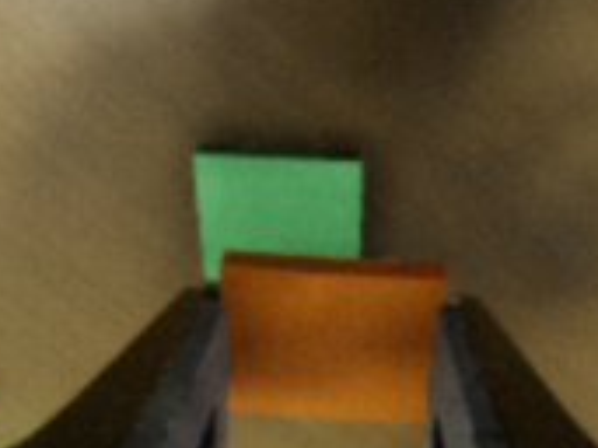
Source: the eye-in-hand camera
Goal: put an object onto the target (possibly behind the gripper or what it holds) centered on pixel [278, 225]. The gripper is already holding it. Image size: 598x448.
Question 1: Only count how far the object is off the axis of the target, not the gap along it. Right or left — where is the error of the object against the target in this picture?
Right
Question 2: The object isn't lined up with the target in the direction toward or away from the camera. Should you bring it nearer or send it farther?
Farther
